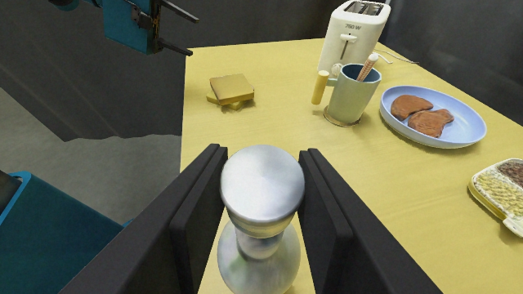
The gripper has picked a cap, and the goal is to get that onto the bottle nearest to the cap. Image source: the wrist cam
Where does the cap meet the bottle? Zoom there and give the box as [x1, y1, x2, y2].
[180, 120, 320, 260]
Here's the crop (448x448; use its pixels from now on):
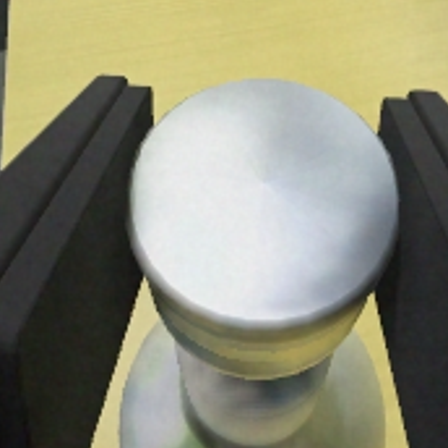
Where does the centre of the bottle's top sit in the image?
(254, 327)
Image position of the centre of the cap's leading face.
(259, 261)
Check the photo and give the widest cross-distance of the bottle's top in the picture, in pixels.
169 px
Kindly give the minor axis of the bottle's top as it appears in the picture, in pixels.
161 px
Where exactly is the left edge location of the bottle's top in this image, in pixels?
(173, 324)
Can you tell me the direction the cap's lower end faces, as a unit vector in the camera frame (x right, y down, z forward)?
[-0.02, 0.60, 0.80]
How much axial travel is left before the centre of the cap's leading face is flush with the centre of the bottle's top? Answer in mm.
26.0 mm
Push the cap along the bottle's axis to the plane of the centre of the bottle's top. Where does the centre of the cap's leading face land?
(257, 327)
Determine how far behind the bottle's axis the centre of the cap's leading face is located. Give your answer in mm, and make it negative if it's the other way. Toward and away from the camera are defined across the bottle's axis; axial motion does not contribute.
-0.1
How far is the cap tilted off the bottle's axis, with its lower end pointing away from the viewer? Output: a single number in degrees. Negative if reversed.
+4
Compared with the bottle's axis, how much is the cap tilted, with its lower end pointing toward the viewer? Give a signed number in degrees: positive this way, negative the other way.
-4
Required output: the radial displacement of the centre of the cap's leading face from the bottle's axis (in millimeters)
0.4 mm
